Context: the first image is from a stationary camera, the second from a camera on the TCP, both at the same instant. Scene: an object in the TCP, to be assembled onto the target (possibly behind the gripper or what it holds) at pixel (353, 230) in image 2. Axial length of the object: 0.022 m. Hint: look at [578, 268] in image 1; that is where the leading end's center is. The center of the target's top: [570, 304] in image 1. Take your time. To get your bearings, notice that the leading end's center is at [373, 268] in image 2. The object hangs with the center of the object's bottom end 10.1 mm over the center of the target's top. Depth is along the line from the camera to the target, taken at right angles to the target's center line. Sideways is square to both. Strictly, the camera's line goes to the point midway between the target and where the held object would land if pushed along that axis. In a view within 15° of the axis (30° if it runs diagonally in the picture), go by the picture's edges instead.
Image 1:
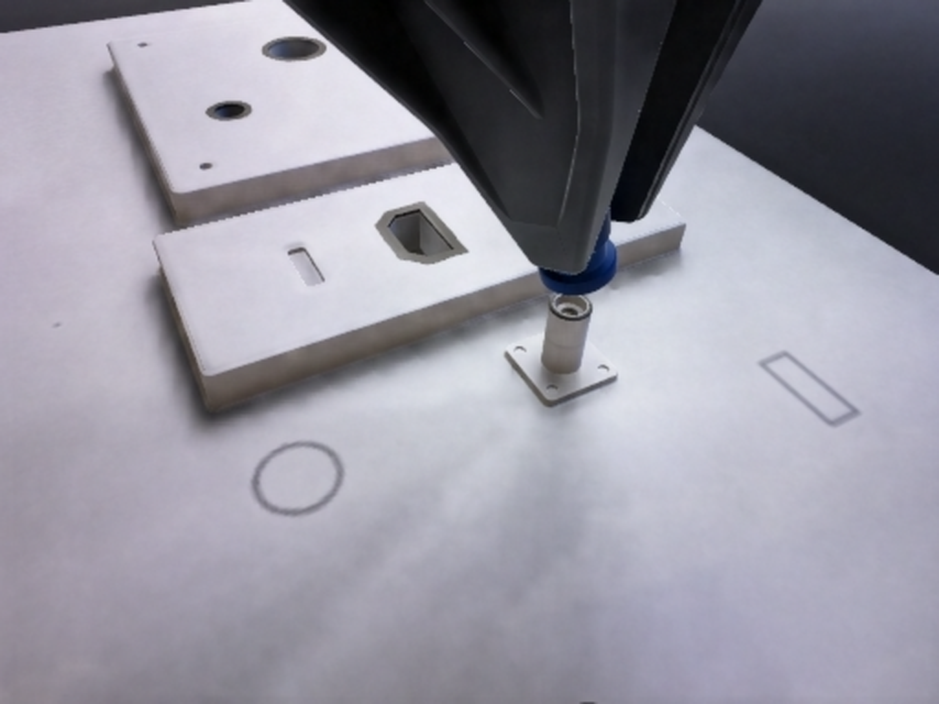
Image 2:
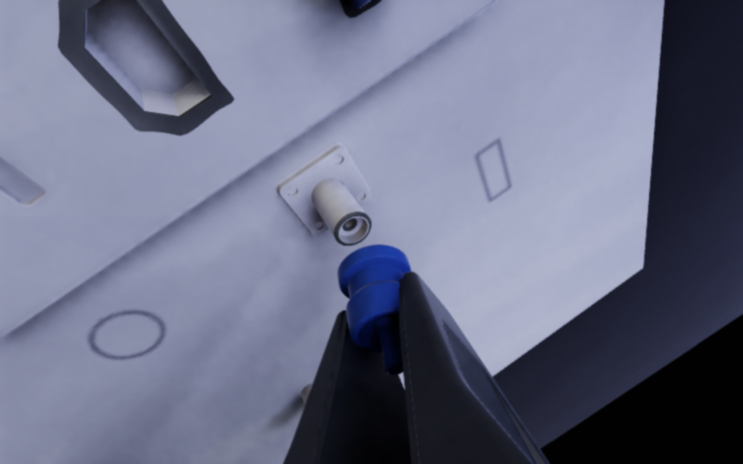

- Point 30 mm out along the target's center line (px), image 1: [595, 161]
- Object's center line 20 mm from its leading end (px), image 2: [394, 360]
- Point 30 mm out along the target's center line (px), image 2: [428, 335]
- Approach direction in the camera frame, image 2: [-0.42, -0.56, 0.71]
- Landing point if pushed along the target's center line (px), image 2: [352, 238]
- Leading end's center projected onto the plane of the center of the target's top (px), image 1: [570, 311]

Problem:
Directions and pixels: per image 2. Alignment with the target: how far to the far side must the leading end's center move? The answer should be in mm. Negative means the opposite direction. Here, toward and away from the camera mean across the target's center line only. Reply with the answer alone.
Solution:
-1.8

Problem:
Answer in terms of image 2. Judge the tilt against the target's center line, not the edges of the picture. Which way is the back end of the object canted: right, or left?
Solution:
It's canted left.

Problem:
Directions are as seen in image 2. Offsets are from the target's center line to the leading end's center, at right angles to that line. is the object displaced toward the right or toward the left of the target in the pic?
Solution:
toward the left

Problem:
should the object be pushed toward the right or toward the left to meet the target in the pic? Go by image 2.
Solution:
toward the right

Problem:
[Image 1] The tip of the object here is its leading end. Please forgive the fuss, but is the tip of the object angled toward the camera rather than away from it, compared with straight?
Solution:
No

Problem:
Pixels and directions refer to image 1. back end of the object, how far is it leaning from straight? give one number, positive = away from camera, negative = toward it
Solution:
-10°
